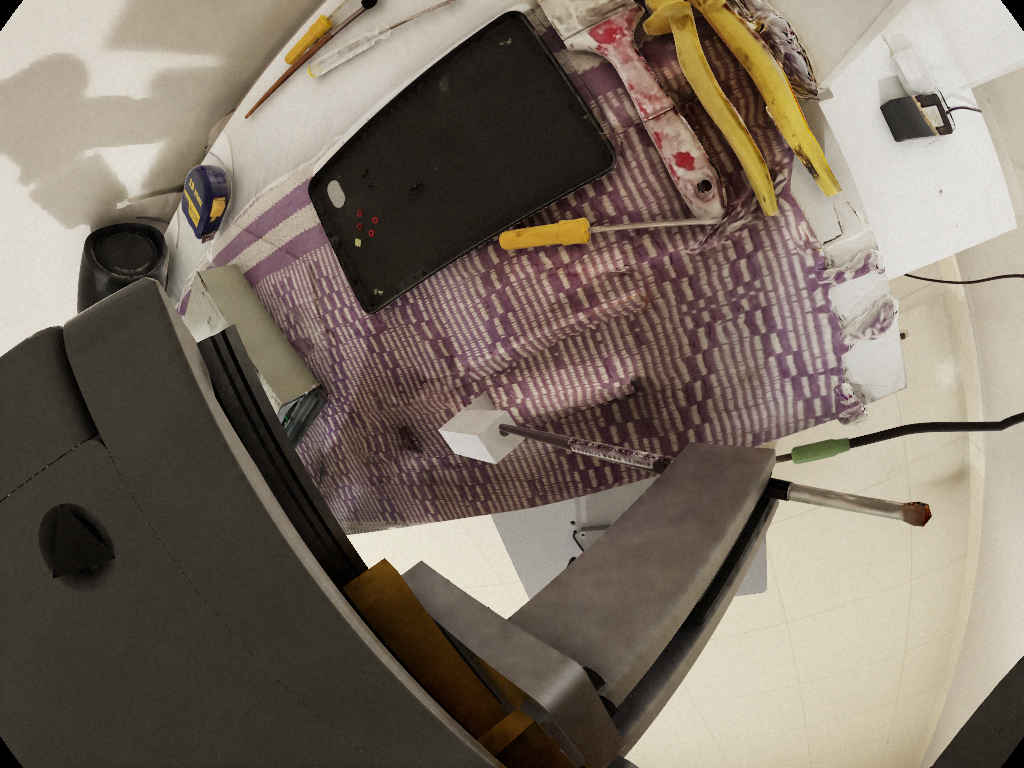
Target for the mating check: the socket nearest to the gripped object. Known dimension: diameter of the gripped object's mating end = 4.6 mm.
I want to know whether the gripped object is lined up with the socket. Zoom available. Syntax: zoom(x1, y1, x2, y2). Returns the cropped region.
zoom(440, 390, 540, 490)
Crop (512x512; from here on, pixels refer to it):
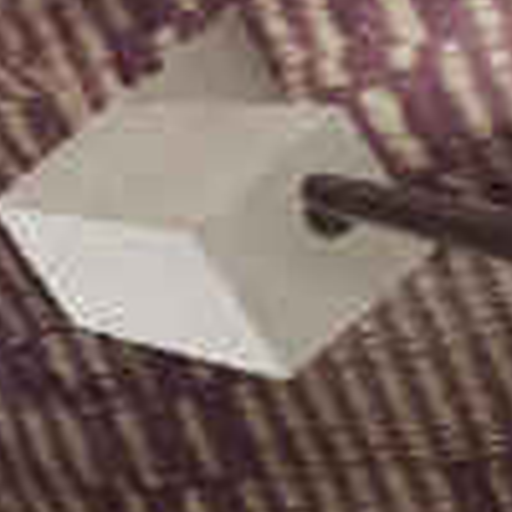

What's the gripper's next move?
Tilt the gripped object's rear end 5° up in the image and 4° towards the camera, pivoting on its leading end. Shift the gripped object 1.7 mm down in the image and 8.2 mm away from the camera. Then guide it straight in.

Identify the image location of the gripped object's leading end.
(309, 187)

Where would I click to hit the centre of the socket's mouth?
(332, 207)

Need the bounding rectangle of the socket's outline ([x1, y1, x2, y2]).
[307, 179, 357, 235]

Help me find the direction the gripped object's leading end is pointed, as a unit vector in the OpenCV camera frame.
[-0.53, -0.04, 0.85]

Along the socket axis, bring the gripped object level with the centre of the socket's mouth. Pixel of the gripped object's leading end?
(258, 183)

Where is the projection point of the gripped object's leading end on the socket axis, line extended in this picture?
(385, 212)

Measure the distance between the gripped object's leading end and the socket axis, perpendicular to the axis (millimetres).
8.4 mm
